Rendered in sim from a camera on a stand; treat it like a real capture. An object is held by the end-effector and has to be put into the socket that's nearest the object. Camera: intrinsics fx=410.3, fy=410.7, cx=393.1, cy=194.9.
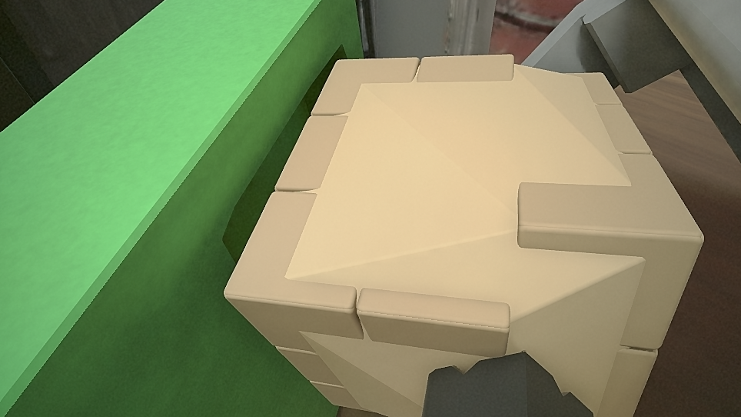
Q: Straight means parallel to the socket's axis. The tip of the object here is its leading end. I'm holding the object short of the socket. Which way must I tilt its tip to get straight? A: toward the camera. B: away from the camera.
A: A
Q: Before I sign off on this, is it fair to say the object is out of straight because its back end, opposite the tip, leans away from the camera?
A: No
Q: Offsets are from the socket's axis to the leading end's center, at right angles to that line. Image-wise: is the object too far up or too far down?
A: Too far down
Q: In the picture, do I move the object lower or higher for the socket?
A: Move it higher in the picture.
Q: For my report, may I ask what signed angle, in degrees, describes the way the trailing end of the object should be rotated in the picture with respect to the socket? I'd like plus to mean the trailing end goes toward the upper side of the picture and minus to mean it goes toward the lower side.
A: -5.8°
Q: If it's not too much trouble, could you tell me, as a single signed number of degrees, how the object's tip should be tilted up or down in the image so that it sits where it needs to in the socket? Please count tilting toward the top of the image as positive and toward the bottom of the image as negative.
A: +5.8°
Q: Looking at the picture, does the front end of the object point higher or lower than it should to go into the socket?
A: lower
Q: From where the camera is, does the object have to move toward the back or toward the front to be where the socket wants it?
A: back
